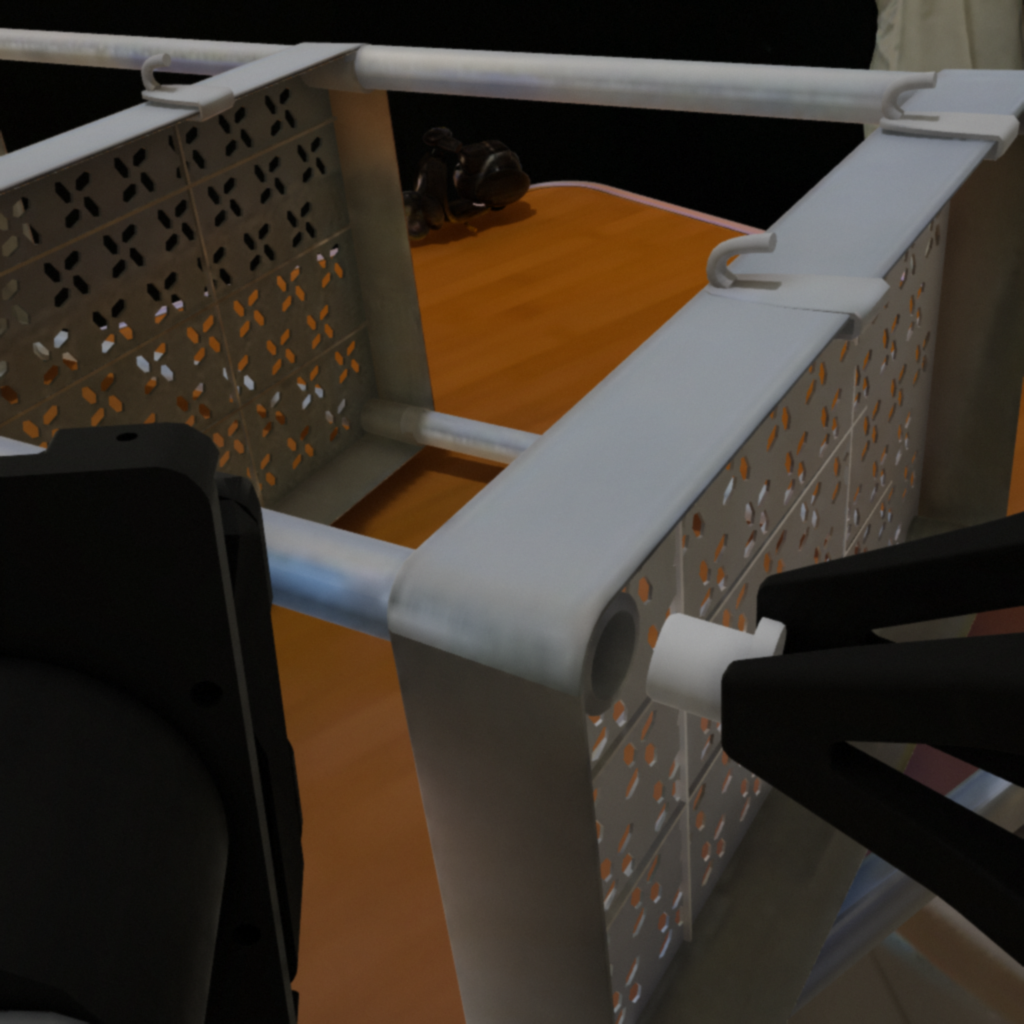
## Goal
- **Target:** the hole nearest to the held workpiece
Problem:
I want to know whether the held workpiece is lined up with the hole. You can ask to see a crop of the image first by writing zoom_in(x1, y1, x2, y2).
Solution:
zoom_in(570, 540, 790, 760)
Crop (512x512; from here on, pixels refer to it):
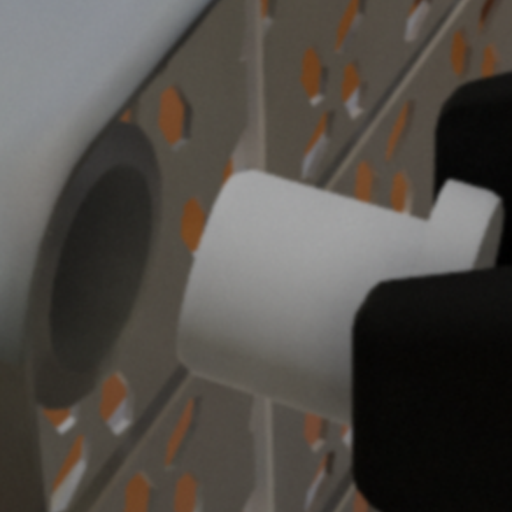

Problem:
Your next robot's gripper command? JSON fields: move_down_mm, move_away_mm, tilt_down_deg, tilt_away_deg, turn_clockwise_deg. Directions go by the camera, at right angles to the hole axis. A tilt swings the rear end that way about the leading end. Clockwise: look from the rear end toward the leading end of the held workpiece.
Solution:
{"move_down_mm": 2.1, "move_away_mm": 2.1, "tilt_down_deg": -1, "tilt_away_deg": -12, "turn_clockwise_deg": 0}
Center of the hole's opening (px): [100, 268]
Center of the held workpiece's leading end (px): [207, 266]
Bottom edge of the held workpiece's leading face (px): [176, 368]
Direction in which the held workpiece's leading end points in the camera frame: [-0.92, -0.27, 0.29]
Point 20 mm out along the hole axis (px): [397, 360]
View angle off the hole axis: 68 deg
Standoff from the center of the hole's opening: 0.76 cm
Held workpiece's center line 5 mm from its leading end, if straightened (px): [282, 289]
